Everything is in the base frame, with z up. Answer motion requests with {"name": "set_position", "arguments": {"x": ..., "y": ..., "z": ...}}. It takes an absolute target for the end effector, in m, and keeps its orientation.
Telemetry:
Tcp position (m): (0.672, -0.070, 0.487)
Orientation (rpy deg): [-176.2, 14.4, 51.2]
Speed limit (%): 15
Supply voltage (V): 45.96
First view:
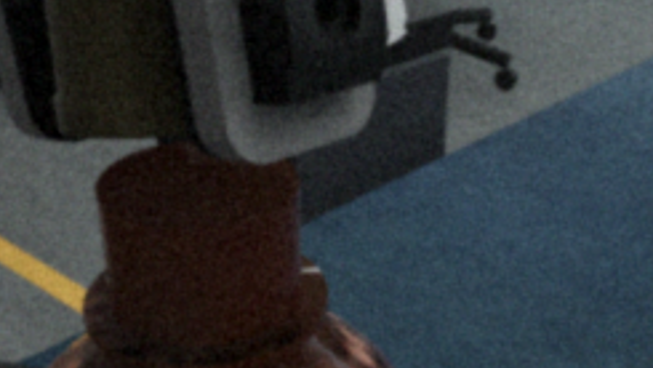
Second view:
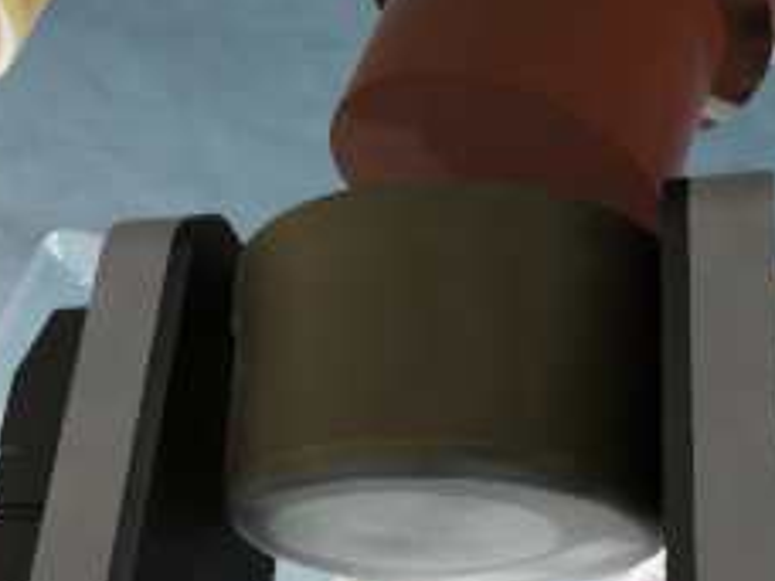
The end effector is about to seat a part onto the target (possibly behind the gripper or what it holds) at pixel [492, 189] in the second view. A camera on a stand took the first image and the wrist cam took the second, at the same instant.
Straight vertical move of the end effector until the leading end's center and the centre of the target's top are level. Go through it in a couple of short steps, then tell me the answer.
Now at (0.672, -0.070, 0.487)
Move by (0.000, 0.000, -0.009)
x: 0.672 + 0.000 = 0.672
y: -0.070 + 0.000 = -0.070
z: 0.487 - 0.009 = 0.478
=> {"name": "set_position", "arguments": {"x": 0.672, "y": -0.070, "z": 0.478}}

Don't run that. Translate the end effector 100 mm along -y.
{"name": "set_position", "arguments": {"x": 0.672, "y": -0.170, "z": 0.487}}
